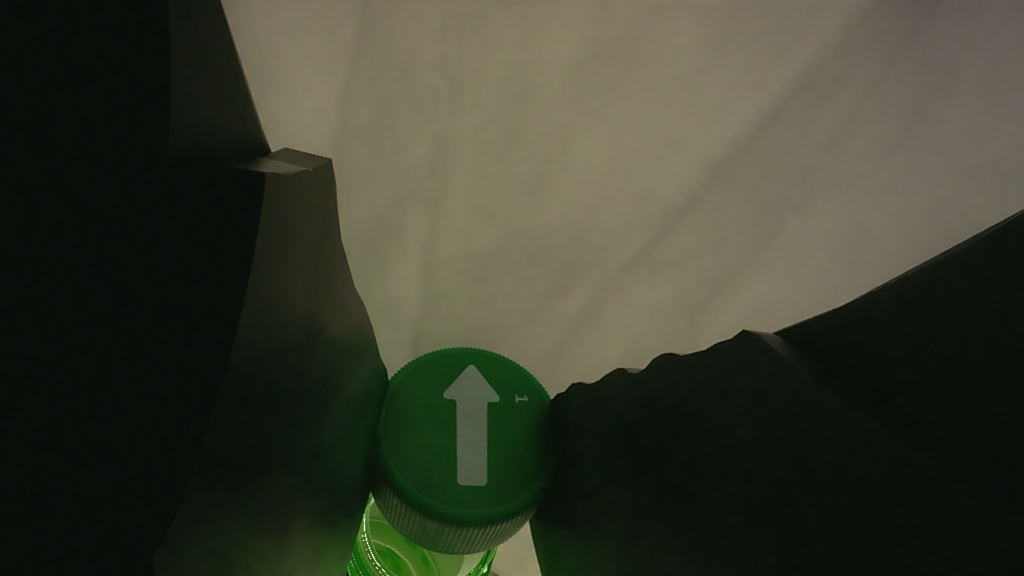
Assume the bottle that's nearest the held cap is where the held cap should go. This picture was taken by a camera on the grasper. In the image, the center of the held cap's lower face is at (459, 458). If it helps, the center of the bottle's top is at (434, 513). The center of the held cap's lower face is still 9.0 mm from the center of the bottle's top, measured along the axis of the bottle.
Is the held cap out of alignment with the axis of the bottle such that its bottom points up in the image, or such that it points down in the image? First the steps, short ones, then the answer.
Bottom at (459, 458)
10 mm back along its center line: (469, 429)
If it were straight, that would be at (476, 433)
The difference has a component of 2.9 px up in the image
At about 6.1 px/mm, that's 2.9 / 6.1 = 0.5 mm
Its rear end leans asin(0.5 / 10) = 3° that way, so its bottom points down in the image
=> down

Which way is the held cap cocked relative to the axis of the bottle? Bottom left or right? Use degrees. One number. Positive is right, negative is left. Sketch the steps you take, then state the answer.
Bottom at (459, 458)
10 mm back along its center line: (469, 429)
If it were straight, that would be at (476, 433)
The difference has a component of 7.9 px left
At about 6.28 px/mm, that's 7.9 / 6.28 = 1.3 mm
Its rear end leans asin(1.3 / 10) = 7° that way, so its bottom points right
=> 7

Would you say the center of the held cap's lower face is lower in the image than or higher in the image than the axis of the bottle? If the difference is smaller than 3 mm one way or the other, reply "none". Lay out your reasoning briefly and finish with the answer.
Bottom at (459, 458), bottle at (434, 513)
Gap along the axis ≈ 9.0 mm
Pushed straight on, it lands at (445, 477)
Its miss has a component of 37.0 px up in the image
Scale that way ≈ 5.85 px/mm
Offset = 37.0 / 5.85 = 6.3 mm
=> higher
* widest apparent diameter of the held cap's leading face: 178 px
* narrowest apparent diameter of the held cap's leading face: 171 px
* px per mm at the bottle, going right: 5.7
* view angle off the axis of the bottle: 20°
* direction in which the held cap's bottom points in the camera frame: [-0.23, 0.69, 0.68]
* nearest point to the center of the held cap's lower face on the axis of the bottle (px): (447, 495)
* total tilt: 8°
